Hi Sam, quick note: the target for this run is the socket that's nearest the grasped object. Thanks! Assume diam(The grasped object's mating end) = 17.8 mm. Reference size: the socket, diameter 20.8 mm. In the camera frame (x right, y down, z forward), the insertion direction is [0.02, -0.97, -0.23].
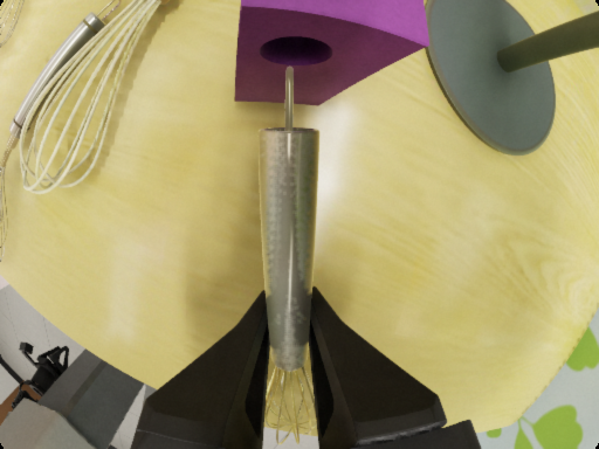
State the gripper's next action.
Tilt the grasped object's rear end 11° to the near side, pivoting on its leading end. Move the grasped object 1.6 mm right. Then guide it straight in.
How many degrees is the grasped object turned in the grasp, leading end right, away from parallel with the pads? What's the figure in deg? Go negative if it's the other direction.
0
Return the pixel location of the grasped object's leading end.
[289, 66]
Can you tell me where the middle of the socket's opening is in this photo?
[295, 52]
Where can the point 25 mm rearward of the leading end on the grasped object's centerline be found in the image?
[288, 150]
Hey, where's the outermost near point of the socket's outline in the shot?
[296, 36]
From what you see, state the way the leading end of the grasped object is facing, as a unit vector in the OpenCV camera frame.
[0.02, -0.91, -0.42]
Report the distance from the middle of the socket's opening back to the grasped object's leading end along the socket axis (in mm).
4.7
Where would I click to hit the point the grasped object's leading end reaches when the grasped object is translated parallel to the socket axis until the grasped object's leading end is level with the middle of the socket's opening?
[290, 52]
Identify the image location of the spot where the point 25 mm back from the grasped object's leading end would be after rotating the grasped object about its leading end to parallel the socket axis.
[287, 151]
